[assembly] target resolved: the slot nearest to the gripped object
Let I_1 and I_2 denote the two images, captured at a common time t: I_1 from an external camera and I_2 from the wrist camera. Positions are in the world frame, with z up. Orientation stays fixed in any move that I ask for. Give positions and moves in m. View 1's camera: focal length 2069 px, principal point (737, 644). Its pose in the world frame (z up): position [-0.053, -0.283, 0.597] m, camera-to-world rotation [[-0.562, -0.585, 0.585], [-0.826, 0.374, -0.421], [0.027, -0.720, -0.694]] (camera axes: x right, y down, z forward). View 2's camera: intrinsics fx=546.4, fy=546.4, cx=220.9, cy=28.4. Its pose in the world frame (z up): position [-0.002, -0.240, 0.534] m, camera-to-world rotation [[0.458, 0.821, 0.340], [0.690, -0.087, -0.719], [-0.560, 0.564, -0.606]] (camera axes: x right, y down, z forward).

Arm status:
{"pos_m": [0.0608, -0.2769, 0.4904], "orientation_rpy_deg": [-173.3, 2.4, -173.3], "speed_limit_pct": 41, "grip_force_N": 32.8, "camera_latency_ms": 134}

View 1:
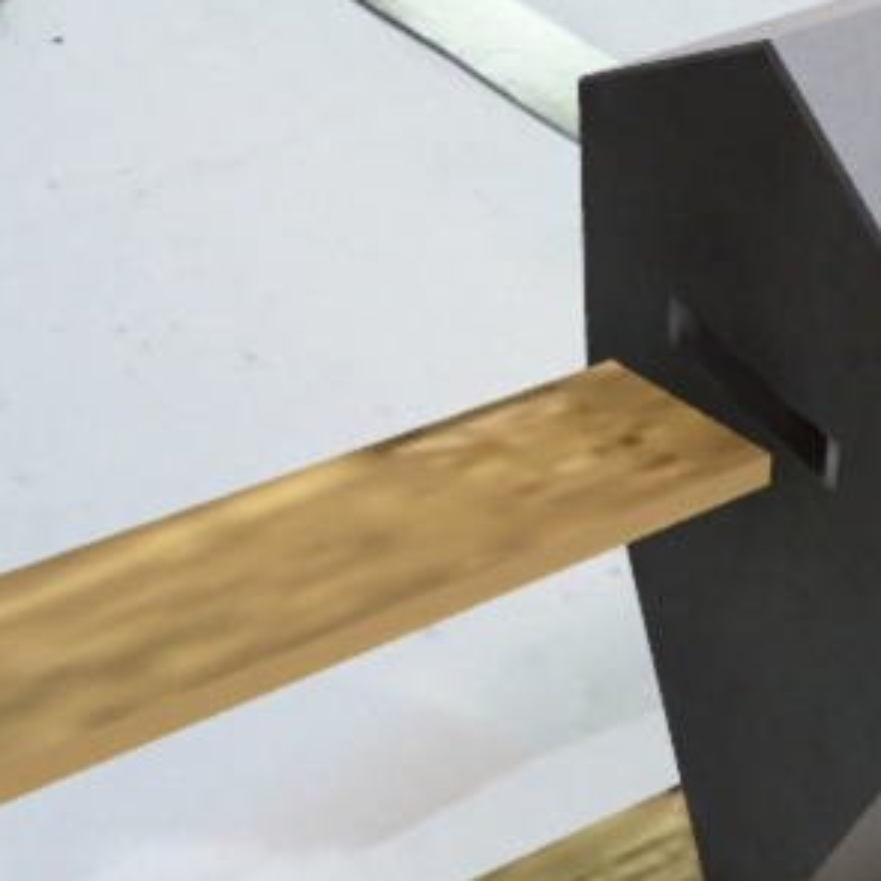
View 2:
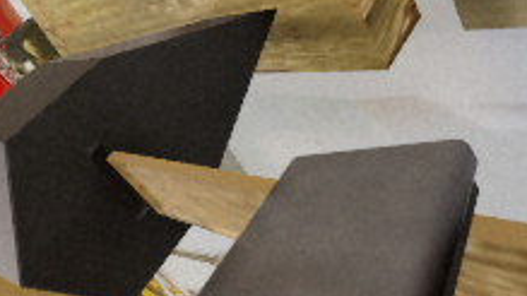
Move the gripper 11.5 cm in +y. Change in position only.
[0.0000, 0.1150, 0.0000]
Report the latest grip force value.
32.8 N
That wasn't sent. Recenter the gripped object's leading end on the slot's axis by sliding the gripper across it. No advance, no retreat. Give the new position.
[0.0599, -0.2769, 0.4919]
